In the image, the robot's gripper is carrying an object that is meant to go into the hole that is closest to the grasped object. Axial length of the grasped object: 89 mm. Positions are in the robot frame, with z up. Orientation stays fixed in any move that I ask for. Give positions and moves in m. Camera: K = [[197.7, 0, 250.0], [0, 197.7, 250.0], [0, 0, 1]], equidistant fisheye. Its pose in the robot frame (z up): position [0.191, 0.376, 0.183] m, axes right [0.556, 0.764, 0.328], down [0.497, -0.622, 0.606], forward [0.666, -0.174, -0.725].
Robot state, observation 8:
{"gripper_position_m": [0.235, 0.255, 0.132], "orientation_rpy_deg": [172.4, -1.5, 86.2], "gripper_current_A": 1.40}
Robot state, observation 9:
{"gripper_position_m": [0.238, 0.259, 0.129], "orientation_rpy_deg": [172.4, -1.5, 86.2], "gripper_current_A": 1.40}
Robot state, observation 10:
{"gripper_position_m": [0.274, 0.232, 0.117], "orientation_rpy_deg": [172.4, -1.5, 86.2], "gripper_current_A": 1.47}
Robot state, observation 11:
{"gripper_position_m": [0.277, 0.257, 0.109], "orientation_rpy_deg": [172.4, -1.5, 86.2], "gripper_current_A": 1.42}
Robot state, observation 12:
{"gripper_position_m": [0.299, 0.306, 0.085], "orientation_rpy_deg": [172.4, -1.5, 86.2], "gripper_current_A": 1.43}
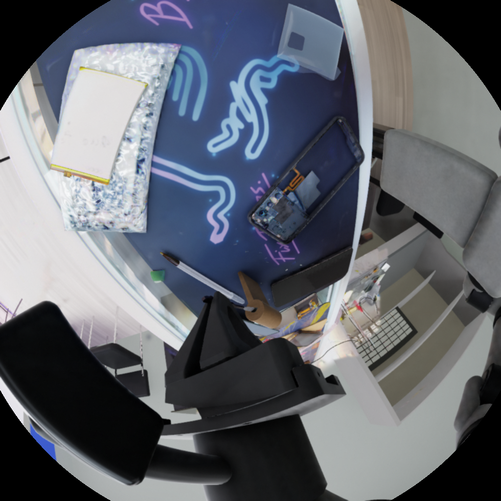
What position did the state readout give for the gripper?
[0.299, 0.306, 0.085]
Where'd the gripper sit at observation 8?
[0.235, 0.255, 0.132]
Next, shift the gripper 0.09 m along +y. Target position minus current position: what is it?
[0.000, 0.090, 0.000]
